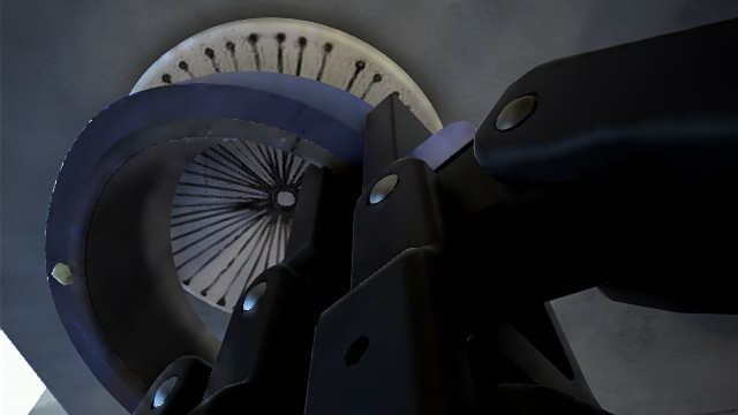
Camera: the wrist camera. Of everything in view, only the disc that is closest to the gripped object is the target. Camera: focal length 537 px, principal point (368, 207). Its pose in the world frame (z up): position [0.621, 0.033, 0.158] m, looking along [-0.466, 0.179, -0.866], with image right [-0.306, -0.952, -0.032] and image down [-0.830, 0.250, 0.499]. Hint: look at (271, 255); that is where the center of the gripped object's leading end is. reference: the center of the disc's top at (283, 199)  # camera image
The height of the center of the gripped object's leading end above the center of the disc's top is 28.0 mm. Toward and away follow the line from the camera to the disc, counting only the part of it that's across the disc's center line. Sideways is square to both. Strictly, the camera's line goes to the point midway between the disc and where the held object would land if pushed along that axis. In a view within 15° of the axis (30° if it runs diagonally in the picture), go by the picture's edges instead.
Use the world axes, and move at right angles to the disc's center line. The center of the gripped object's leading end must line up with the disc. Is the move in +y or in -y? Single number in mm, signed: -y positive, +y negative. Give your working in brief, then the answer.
Move right ≈ -1.8 mm, along [-0.62, -0.79, 0.00]
Move away from the camera ≈ -0.4 mm, along [-0.79, 0.62, 0.00]
y: -1.8 × -0.79 + -0.4 × 0.62 = 1.2 mm
Answer: -1.2

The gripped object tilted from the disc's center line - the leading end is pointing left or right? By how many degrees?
12° right

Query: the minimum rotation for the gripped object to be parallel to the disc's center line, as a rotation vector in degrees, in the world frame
[6, -13, 0]

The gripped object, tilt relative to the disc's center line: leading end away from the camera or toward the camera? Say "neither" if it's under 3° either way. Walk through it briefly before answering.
Leading end at (271, 255)
20 mm back along its center line: (240, 291)
If it were straight, that would be at (255, 305)
The difference has a component of 7.5 px toward the camera
At about 3.37 px/mm, that's 7.5 / 3.37 = 2.2 mm
Its back end leans asin(2.2 / 20) = 6° that way, so its leading end points away from the camera
Answer: away

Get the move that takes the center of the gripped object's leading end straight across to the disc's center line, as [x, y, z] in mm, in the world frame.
[1.4, 1.2, 0.0]

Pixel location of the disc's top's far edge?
(243, 320)

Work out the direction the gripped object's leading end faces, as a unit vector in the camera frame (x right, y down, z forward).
[0.19, -0.33, 0.93]

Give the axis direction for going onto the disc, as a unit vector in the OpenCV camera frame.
[0.03, -0.50, 0.87]

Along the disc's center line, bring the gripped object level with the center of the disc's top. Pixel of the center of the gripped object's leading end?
(289, 202)

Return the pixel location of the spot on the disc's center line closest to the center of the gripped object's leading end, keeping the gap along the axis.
(265, 251)

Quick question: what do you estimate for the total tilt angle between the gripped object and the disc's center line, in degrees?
14
